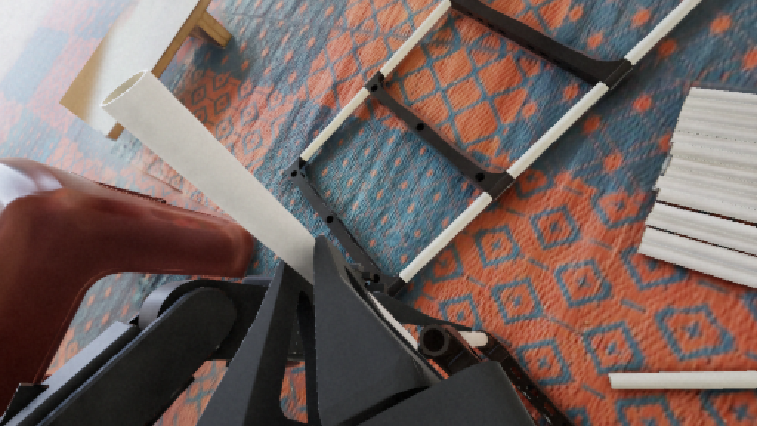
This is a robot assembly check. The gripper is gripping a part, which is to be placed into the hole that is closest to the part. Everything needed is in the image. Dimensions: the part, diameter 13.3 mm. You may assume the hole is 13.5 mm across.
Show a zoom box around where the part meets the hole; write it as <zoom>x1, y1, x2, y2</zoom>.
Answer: <zoom>340, 270, 490, 420</zoom>
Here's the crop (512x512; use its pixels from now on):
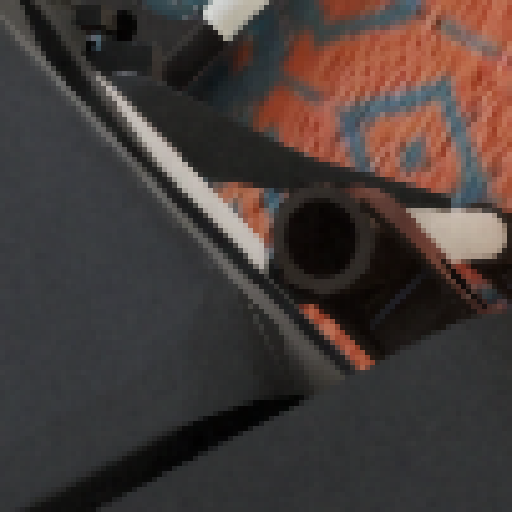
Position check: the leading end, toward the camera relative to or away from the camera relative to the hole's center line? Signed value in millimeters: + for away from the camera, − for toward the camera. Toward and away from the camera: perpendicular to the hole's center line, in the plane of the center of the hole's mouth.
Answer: 8.7
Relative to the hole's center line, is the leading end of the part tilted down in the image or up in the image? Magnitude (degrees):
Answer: Unclear from this view: somewhere between 17.0° up and 41.0° down. I'd look again from closer, or from another side.
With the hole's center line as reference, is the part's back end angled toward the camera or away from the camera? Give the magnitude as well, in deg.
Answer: Can't tell exactly from this view: probably between 19.0° toward and 39.0° away. A closer look or another angle would help.
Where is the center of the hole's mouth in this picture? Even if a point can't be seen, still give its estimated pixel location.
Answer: (320, 237)
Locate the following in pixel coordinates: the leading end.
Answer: (228, 263)
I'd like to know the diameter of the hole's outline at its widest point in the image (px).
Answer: 79
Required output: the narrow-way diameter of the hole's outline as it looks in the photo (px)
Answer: 71
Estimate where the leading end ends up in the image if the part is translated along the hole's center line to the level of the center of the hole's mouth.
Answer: (276, 261)
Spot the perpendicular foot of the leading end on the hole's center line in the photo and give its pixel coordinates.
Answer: (276, 237)
